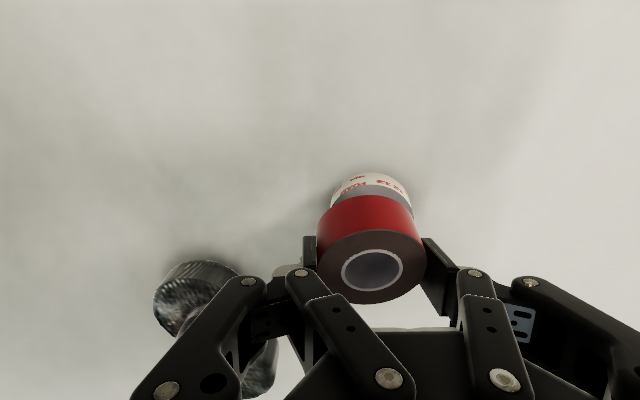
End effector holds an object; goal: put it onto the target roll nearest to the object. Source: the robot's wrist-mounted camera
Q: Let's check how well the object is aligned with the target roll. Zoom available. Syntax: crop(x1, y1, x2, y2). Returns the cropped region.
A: crop(280, 150, 440, 310)
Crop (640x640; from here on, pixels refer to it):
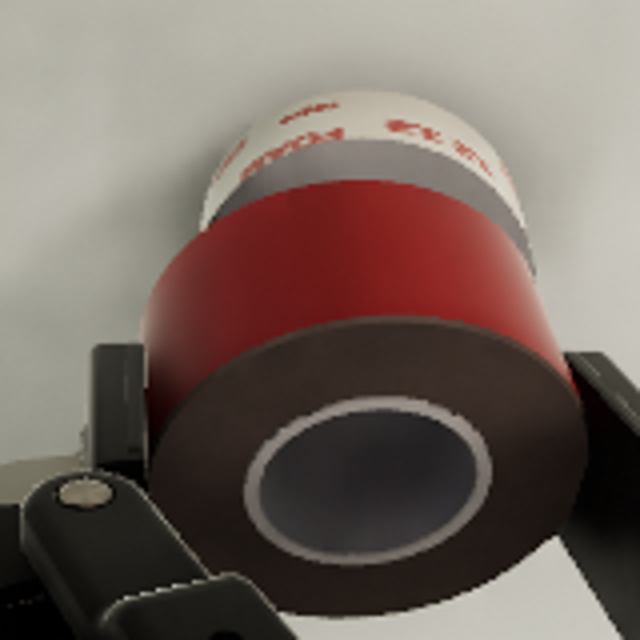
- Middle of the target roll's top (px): [361, 291]
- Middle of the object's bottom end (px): [339, 338]
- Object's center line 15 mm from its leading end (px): [356, 421]
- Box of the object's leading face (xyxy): [140, 178, 536, 471]
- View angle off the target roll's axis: 31°
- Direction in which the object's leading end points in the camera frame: [-0.04, -0.60, 0.80]
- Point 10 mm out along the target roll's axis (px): [363, 332]
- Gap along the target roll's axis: 6 mm
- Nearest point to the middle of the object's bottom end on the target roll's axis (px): [362, 315]
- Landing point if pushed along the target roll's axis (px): [338, 313]
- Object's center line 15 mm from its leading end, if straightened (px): [340, 405]
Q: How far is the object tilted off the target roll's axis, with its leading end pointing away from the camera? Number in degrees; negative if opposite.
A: -10
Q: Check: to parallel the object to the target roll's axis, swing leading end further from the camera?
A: Yes
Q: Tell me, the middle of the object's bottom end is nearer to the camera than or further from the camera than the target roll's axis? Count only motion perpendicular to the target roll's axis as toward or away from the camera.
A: Further
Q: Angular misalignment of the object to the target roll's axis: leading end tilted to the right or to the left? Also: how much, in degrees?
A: 7° left
